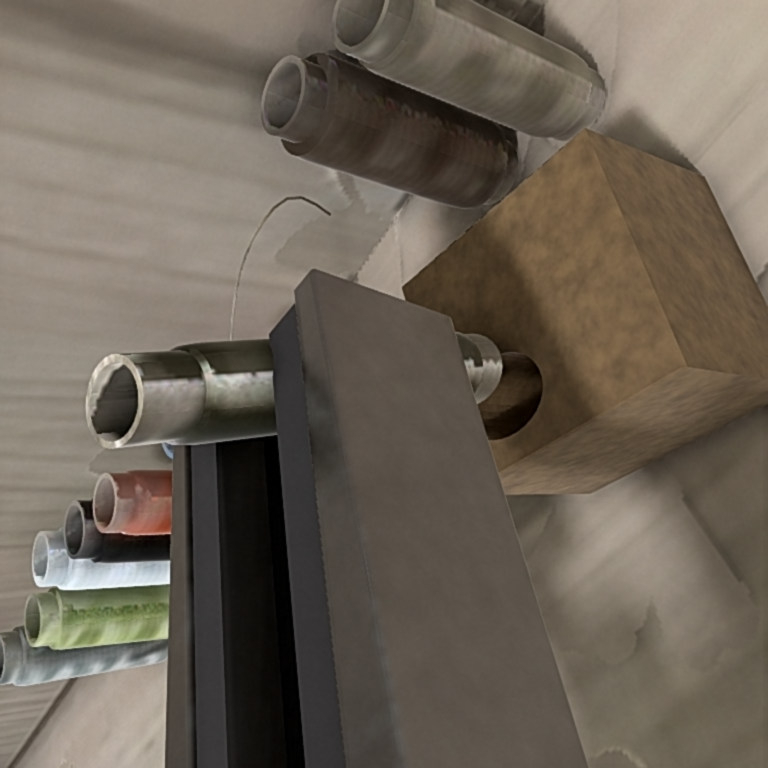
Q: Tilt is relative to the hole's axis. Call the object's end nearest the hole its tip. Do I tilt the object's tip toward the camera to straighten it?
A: Yes.
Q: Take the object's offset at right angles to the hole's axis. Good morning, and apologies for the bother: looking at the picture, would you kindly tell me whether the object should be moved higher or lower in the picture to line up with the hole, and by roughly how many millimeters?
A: Lower, by 3.6 mm
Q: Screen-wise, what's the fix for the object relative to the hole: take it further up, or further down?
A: Take it further down on the screen.
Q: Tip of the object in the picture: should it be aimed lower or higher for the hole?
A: lower
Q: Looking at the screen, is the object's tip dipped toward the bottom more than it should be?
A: No
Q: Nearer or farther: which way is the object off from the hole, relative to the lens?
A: Farther
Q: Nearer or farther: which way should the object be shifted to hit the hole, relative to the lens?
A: Nearer
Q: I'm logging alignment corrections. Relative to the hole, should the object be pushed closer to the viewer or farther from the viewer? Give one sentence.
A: It should be pushed closer to the viewer.
